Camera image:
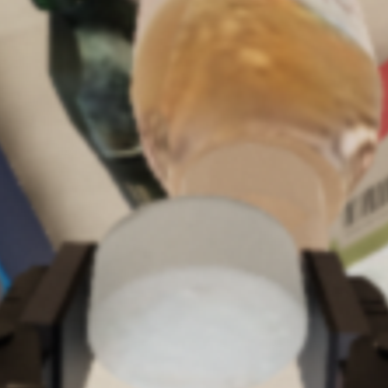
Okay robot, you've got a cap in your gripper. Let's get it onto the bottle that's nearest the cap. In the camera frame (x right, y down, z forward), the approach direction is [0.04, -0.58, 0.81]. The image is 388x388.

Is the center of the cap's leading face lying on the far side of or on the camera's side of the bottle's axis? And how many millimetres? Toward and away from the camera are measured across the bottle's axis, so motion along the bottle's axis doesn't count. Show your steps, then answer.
Leading end at [196, 263], bottle at [251, 243]
Gap along the axis ≈ 15.3 mm
Pushed straight on, it lands at [200, 204]
Its miss has a component of 36.3 px towards the camera
Scale that way ≈ 3.25 px/mm
Offset = 36.3 / 3.25 = 11.2 mm
So: Camera's side, 11.2 mm

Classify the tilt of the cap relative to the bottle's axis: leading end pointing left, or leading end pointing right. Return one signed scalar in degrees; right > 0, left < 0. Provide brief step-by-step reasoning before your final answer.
Leading end at [196, 263]
10 mm back along its center line: [197, 307]
If it were straight, that would be at [192, 307]
The difference has a component of 4.6 px right
At about 5.51 px/mm, that's 4.6 / 5.51 = 0.8 mm
Its rear end leans asin(0.8 / 10) = 5° that way, so its leading end points left
So: -5
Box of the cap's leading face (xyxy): [94, 192, 297, 324]
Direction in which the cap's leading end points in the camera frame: [-0.04, -0.59, 0.81]
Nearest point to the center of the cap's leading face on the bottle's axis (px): [251, 302]
